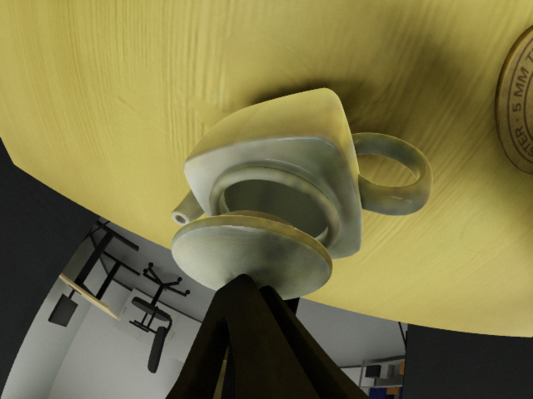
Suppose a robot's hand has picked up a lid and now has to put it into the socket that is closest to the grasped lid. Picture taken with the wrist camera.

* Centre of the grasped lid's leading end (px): (254, 241)
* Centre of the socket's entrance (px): (269, 225)
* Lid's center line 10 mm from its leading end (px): (250, 265)
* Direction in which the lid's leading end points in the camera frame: [0.11, -0.73, 0.67]
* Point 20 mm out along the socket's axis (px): (252, 275)
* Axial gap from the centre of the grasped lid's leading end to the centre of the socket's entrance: 3.7 mm
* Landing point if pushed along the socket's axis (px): (257, 234)
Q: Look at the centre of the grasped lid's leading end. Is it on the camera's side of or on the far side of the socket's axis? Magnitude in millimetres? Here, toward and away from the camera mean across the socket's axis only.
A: 7.6 mm to the far side
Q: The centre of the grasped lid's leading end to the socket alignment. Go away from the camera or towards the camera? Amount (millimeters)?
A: 7.6 mm towards
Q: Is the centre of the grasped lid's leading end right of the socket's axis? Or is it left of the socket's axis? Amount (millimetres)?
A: 3.2 mm left
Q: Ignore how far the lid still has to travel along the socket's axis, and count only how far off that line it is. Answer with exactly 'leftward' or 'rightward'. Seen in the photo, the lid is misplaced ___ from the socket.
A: leftward
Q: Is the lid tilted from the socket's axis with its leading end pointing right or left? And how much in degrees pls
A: 9.2° left
